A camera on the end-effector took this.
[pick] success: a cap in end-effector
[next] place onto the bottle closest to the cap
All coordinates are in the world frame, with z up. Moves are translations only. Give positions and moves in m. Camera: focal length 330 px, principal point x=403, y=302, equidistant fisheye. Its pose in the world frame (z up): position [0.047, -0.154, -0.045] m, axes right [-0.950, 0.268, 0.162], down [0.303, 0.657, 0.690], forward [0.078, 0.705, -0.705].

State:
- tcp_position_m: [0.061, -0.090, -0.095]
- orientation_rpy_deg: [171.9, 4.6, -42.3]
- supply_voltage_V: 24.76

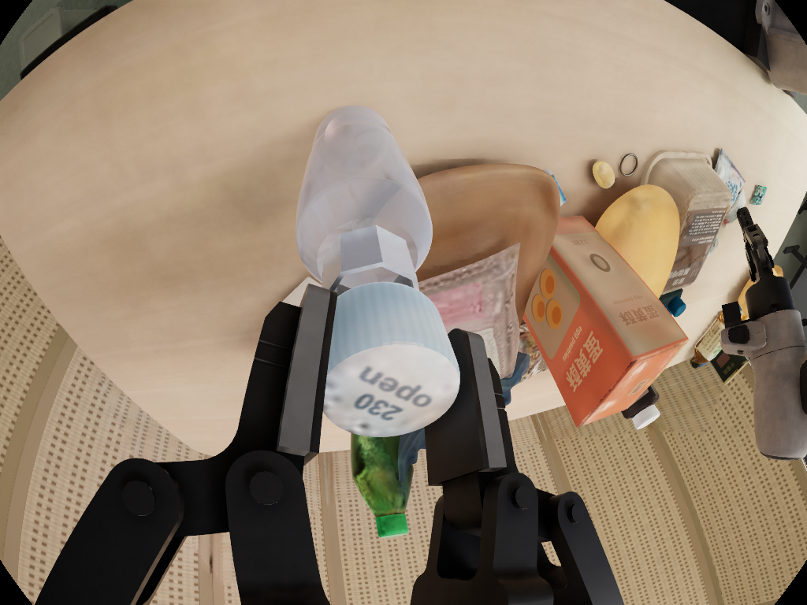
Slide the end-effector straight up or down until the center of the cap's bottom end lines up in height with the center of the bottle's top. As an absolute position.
[0.061, -0.090, -0.104]
